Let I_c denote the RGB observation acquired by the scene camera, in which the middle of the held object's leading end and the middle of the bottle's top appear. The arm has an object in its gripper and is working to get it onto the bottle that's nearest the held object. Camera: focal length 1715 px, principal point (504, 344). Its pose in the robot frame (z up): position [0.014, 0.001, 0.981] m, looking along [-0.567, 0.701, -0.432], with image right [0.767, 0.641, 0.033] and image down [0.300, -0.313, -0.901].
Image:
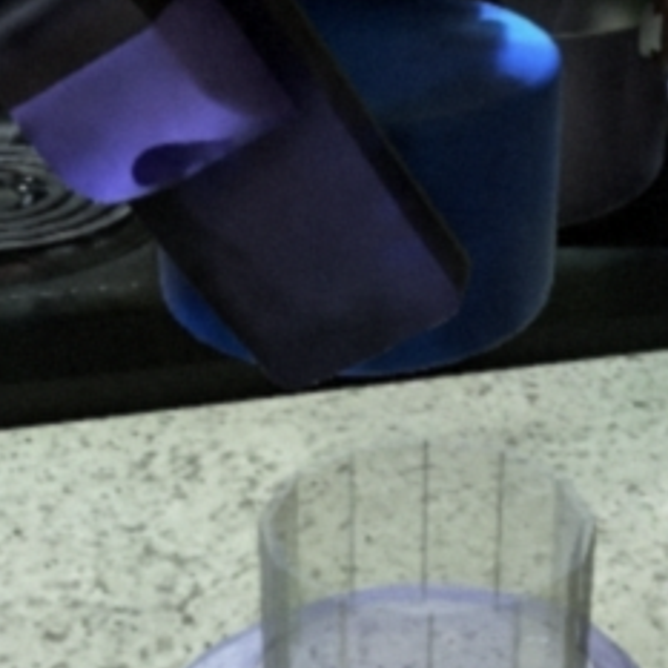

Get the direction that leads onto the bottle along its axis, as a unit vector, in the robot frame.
[0.00, 0.00, -1.00]

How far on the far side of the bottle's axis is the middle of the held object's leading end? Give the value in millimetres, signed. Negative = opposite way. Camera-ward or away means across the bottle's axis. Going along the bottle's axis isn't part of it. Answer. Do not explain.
13

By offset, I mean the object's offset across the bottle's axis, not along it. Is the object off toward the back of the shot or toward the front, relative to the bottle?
Toward the back

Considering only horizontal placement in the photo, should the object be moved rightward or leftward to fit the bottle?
It should be moved rightward.

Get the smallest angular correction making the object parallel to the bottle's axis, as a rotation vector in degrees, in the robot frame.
[-3, -3, 0]

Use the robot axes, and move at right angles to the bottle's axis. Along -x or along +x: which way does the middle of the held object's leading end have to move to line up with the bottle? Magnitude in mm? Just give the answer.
14 mm +x

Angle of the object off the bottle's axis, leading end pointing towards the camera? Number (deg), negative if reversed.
-4

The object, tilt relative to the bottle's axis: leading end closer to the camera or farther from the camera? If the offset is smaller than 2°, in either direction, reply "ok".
farther

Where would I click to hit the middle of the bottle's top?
(428, 518)

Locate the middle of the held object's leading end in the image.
(358, 282)

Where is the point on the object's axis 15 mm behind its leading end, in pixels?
(356, 155)

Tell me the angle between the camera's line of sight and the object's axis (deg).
62

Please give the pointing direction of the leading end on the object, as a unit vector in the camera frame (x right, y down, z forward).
[-0.03, 0.87, 0.50]

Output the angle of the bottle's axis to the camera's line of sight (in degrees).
59

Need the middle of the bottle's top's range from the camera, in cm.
18.5 cm

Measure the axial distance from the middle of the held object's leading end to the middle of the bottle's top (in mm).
22

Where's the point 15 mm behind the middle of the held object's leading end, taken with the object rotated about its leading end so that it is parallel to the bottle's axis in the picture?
(357, 151)

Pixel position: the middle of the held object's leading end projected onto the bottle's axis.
(430, 333)

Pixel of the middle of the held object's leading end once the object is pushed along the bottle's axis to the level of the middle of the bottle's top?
(359, 460)
